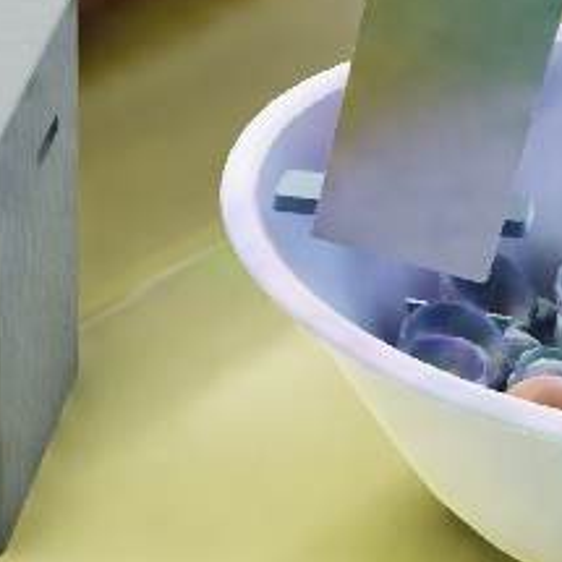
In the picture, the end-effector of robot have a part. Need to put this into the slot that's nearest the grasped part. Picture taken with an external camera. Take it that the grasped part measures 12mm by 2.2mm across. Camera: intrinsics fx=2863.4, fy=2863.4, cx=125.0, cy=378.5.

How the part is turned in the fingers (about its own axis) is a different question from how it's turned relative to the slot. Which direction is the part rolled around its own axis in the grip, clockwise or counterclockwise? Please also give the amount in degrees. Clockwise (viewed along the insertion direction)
10° clockwise

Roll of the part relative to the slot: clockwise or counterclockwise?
clockwise
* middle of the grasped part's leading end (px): (277, 189)
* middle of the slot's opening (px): (47, 142)
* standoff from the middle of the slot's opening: 32 mm
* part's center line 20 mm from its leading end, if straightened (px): (424, 205)
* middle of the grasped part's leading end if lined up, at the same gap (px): (278, 168)
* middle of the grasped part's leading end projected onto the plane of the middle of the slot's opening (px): (47, 162)
